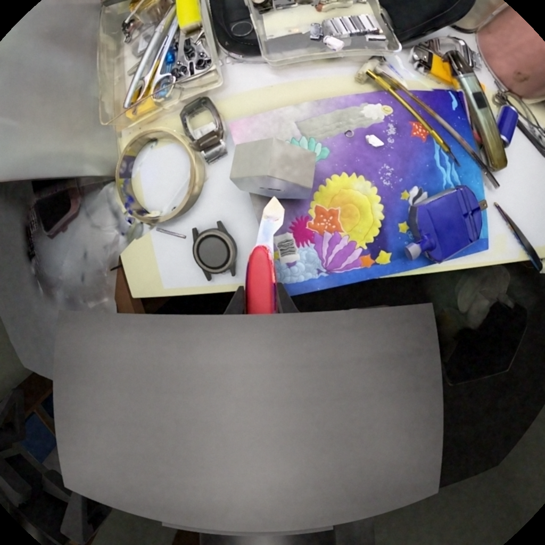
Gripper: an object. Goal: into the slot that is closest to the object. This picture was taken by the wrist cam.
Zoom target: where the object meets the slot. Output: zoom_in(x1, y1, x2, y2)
zoom_in(210, 170, 330, 290)
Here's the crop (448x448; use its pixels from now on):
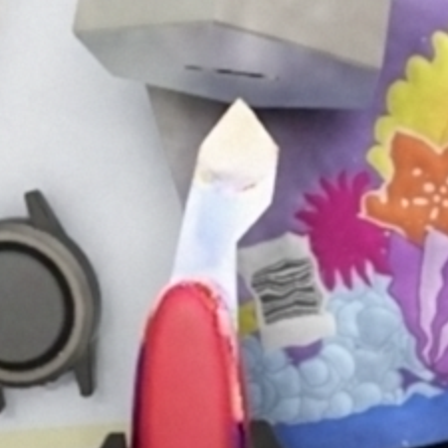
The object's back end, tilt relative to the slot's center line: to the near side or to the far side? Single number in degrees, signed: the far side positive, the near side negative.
+8.9
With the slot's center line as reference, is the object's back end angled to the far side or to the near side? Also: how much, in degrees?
far side, 8.9°
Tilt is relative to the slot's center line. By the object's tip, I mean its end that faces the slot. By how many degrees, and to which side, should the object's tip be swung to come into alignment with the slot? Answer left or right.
5.2 degrees, right
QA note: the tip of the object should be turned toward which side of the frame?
Right
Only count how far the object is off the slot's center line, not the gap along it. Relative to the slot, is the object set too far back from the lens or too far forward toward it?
Too far back from the lens, 4.8 mm.
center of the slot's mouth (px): (231, 72)
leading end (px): (240, 98)
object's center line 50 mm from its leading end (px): (221, 386)
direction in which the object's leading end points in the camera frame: [0.07, -0.96, -0.26]
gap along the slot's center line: 3.1 mm
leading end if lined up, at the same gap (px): (228, 90)
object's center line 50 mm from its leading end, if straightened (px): (195, 391)
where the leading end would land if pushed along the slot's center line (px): (243, 80)
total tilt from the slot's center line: 10.3°
